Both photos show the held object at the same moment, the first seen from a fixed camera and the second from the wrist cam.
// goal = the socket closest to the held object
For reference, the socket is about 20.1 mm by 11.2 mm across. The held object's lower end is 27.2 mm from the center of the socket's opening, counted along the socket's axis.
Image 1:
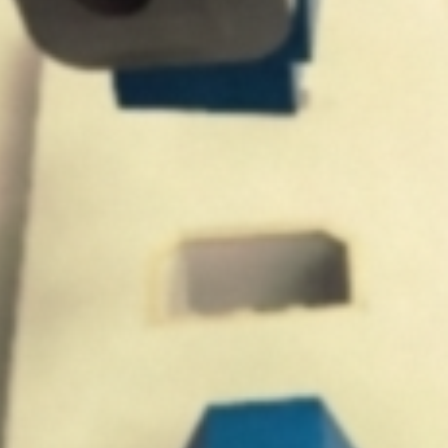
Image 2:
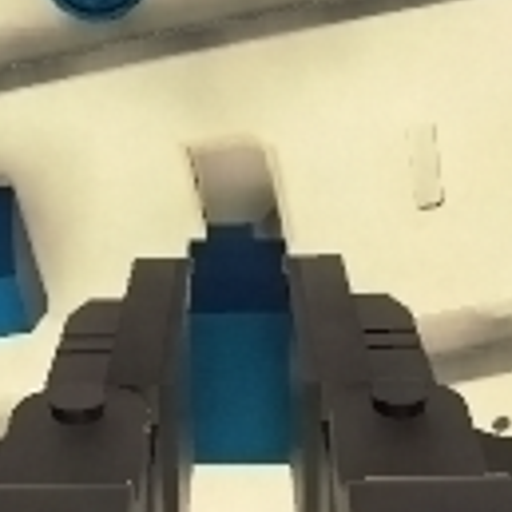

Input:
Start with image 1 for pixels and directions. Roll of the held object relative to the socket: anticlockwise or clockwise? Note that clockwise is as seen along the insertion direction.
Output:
Clockwise

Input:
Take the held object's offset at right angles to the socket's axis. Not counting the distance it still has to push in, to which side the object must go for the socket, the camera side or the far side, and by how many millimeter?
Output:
To the far side, 1.8 mm.

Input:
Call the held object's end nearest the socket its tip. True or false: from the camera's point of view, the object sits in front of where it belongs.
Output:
True

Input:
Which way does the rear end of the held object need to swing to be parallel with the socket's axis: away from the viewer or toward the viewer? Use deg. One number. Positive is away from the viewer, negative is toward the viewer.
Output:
4

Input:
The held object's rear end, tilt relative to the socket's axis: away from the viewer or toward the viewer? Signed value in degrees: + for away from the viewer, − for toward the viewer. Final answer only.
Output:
-4

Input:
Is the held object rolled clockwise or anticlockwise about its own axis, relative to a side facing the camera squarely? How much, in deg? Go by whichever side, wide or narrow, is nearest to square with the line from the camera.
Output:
12° clockwise
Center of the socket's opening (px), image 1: x=253, y=271
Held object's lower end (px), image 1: x=212, y=83
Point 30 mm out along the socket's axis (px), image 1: x=241, y=46
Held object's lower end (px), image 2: x=238, y=280
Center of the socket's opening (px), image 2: x=238, y=201
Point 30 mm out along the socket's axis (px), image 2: x=258, y=307
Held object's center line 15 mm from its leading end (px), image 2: x=240, y=342
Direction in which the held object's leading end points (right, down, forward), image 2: [0.03, -0.42, 0.91]
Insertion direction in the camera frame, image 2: [-0.04, -0.44, 0.90]
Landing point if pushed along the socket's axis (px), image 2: x=222, y=187
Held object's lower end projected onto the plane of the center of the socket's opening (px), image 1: x=226, y=285

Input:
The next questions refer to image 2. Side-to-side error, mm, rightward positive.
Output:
-1.9 mm

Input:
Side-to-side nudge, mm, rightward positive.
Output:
1.9 mm
